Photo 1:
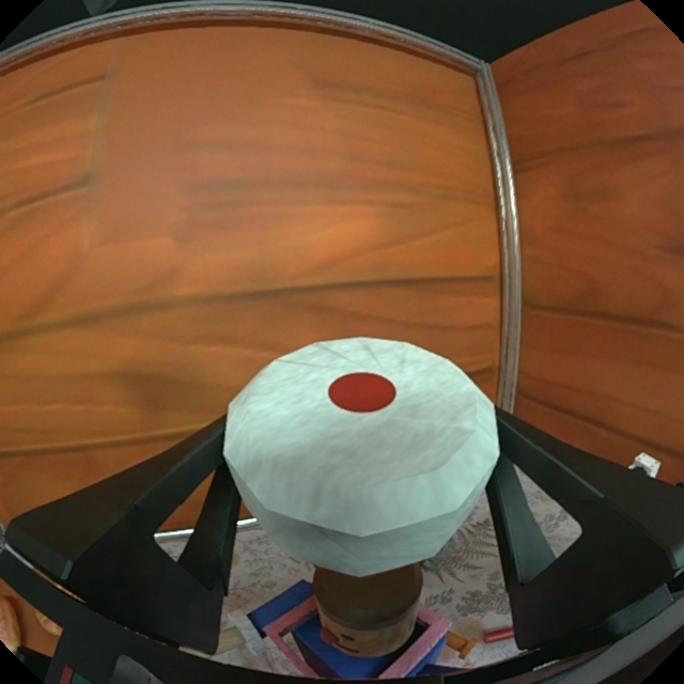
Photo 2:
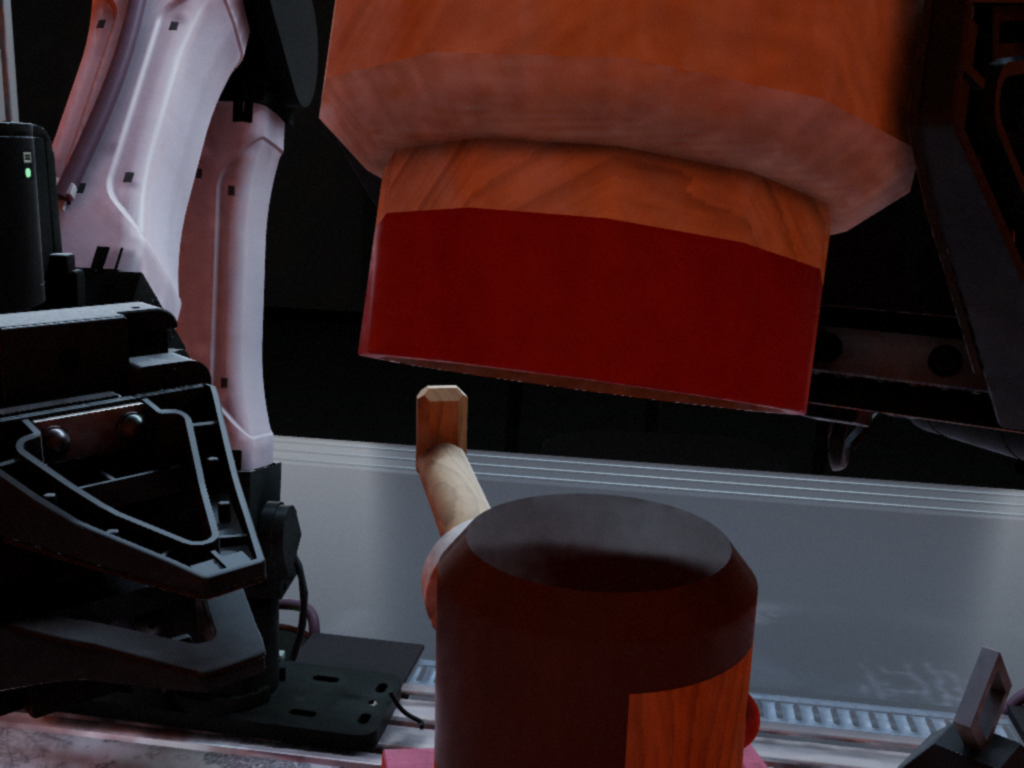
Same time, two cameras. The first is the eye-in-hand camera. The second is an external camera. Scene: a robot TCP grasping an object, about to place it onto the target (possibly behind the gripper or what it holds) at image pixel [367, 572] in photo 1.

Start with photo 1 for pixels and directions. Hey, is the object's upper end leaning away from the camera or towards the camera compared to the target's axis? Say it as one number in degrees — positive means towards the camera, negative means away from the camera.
+15

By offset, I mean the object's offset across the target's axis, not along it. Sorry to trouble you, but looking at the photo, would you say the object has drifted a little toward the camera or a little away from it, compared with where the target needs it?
away

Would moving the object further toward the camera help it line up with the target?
Yes
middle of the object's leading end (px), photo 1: [359, 511]
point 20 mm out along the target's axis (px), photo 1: [366, 542]
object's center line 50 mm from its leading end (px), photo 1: [361, 419]
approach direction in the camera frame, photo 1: [0.06, 0.98, 0.21]
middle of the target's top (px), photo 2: [597, 537]
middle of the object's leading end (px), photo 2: [579, 385]
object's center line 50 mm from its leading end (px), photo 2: [631, 1]
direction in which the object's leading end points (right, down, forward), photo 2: [-0.13, 0.99, -0.02]
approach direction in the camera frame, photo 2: [-0.03, 0.97, 0.23]
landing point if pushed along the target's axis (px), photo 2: [571, 568]
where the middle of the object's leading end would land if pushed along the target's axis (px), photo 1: [361, 551]

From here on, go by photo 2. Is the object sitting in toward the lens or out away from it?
in
